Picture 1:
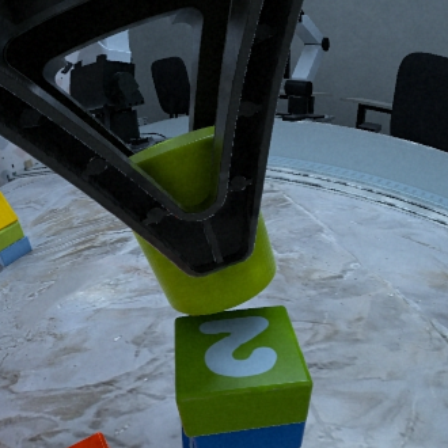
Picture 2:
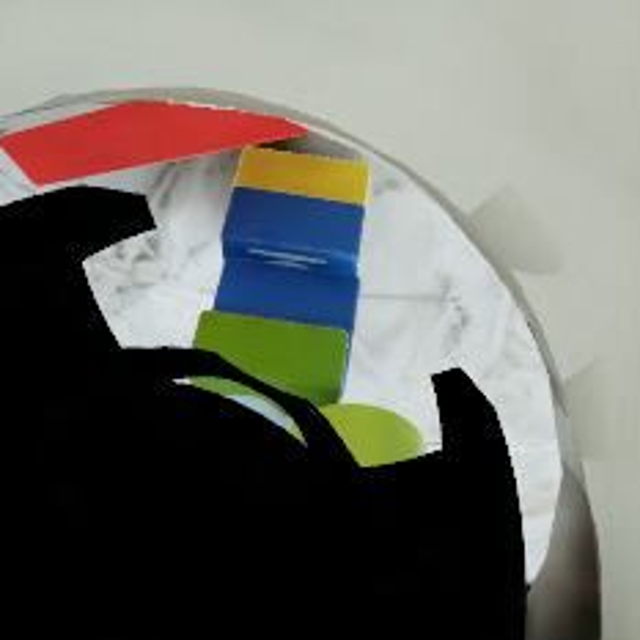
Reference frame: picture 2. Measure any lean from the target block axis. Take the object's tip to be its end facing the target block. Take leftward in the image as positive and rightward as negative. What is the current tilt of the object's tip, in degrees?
3°

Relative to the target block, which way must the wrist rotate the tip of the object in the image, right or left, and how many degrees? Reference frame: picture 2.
Right, 3 degrees

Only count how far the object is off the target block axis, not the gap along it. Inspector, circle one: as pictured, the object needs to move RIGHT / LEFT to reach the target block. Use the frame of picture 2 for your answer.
Left

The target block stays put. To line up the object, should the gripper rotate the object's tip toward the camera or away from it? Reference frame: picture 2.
Rotate the tip 15° toward the camera.
